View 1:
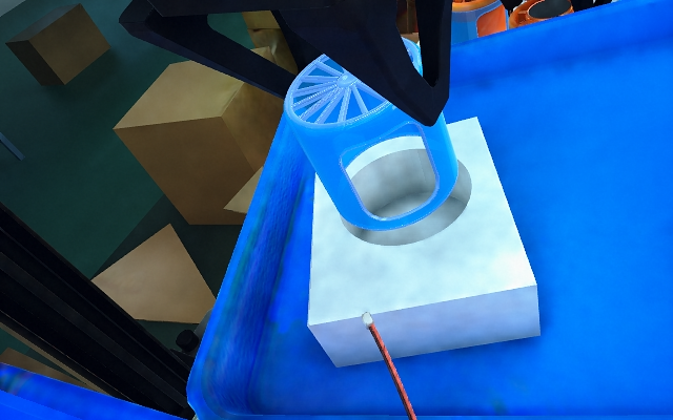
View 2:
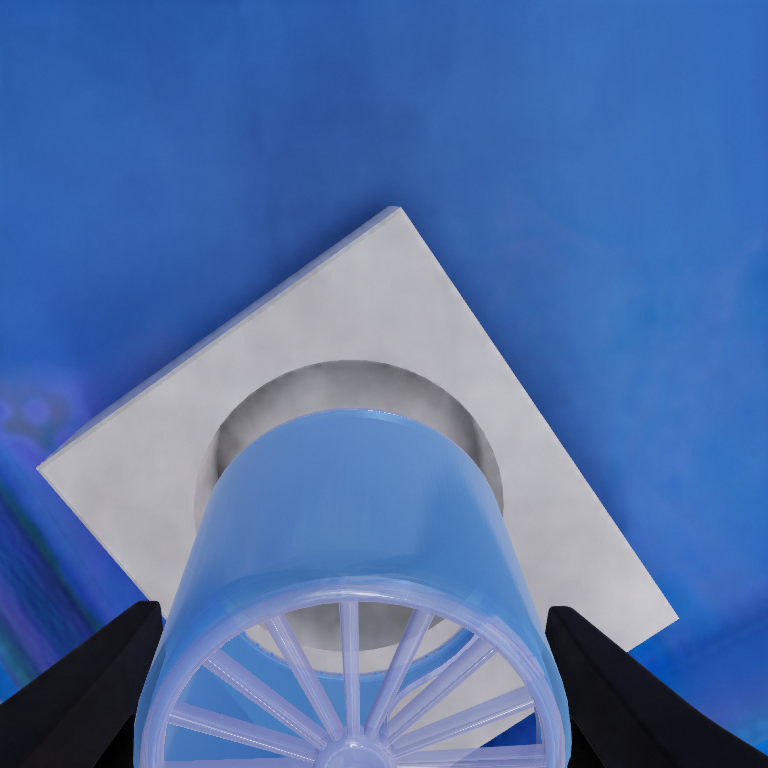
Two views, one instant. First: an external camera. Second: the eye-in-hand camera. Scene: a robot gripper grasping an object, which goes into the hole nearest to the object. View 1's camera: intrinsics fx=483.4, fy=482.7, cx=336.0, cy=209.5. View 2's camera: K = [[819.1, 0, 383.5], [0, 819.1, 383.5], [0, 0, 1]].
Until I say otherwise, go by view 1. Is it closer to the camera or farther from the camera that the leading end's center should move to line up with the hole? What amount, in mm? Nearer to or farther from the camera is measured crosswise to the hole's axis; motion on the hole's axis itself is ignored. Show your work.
View 1: leading end at [393, 179], hole at [402, 193]
View 2: leading end at [352, 550], hole at [350, 511]
Let g be the gap along the axis, d the offset away from view 1's camera, and s the offset to the right in view 1
s ≈ -1.9 mm
In view 1 it looks 7.1 mm out along the axis: 0.73 g + 0.68 d = 7.1
In view 2 it looks 7.2 mm out along the axis: 0.37 g - 0.71 d - 0.6 s = 7.2
Solving: g = 11.9 mm, d = -2.3 mm
=> Farther, 2.3 mm

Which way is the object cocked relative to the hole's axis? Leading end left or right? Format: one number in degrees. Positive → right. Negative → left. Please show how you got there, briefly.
Leading end at [393, 179]
50 mm back along its center line: [353, 88]
If it were straight, that would be at [361, 81]
The difference has a component of 9.1 px left
At about 2.76 px/mm, that's 9.1 / 2.76 = 3.3 mm
Its back end leans asin(3.3 / 50) = 4° that way, so its leading end points right
=> 4

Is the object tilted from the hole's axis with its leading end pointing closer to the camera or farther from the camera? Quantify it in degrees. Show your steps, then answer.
If it were straight, the object would be seen about 49° from end-on
It's seen about 46° from end-on
Its back end leans 49 - 46 = 3° closer to the camera, so its leading end points farther from the camera
=> Farther, 3 degrees
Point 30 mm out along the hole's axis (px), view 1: [386, 142]
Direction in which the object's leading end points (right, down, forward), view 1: [0.37, 0.62, 0.69]
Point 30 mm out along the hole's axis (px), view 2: [353, 579]
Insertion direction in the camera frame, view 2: [-0.06, -0.22, 0.97]
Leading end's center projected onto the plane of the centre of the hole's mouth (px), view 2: [351, 525]
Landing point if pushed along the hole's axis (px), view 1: [399, 197]
